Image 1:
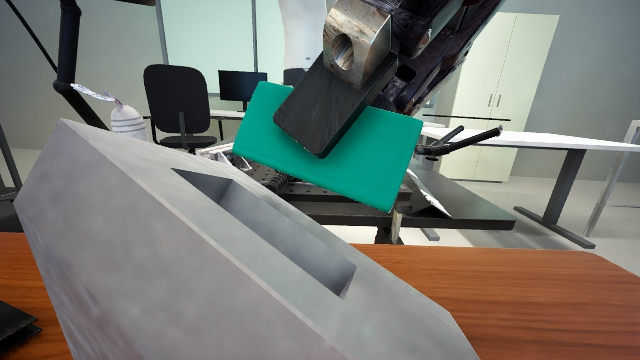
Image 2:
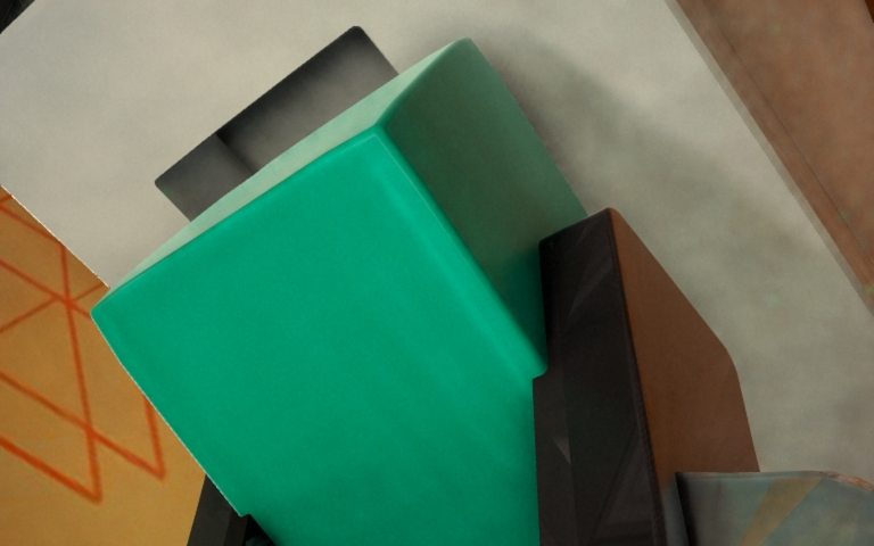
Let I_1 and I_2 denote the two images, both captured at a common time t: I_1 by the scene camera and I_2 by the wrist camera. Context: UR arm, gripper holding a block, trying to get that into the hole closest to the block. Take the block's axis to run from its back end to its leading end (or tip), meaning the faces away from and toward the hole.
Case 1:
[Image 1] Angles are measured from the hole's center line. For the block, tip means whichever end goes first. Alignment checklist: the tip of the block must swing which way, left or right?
left
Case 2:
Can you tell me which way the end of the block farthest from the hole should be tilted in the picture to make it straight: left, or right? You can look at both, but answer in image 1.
Right
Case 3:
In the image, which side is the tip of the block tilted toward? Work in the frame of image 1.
Right
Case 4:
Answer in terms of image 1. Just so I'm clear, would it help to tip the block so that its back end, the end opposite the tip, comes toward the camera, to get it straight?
Yes
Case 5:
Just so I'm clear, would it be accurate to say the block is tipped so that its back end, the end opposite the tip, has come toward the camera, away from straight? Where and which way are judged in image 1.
No
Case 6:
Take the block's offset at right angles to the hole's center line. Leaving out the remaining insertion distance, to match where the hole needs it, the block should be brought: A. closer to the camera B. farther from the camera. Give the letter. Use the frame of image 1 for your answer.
A
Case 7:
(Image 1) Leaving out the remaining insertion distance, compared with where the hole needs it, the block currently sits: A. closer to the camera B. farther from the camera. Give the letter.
B
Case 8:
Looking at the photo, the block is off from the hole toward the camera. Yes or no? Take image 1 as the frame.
No
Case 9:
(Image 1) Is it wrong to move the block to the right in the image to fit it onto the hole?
Yes
